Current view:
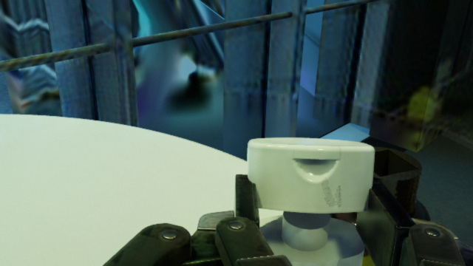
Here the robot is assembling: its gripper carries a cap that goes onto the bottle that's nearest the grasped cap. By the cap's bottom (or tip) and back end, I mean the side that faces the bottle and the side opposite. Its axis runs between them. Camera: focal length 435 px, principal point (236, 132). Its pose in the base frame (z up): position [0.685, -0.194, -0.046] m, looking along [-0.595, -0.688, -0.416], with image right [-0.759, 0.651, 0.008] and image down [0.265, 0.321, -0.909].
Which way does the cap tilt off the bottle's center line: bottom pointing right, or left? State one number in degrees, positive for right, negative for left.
+2
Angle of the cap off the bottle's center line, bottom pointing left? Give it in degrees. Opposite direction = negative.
-2
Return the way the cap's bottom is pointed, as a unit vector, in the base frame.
[0.23, 0.24, -0.94]
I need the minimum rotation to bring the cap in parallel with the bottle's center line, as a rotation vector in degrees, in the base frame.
[-14, 14, 0]
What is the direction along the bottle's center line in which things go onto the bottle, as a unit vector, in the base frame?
[0.00, 0.00, -1.00]
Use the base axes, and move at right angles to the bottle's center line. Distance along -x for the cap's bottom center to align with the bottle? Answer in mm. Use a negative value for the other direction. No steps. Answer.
0
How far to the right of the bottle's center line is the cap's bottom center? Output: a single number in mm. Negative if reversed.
0
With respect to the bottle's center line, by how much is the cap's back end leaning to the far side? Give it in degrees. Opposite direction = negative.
+19
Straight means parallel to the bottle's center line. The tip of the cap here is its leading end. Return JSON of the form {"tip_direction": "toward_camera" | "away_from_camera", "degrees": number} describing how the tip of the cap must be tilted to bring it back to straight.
{"tip_direction": "away_from_camera", "degrees": 19}
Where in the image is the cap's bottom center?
(307, 202)
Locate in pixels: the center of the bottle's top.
(306, 214)
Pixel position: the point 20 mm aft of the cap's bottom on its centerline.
(309, 150)
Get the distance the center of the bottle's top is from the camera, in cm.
17.3 cm
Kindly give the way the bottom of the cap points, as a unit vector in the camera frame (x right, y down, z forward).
[-0.03, 1.00, 0.09]
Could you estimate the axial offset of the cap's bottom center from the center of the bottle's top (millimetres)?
6 mm
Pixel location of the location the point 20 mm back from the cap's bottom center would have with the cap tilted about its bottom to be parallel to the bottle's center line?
(311, 156)
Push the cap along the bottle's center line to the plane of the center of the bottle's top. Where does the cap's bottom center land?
(306, 215)
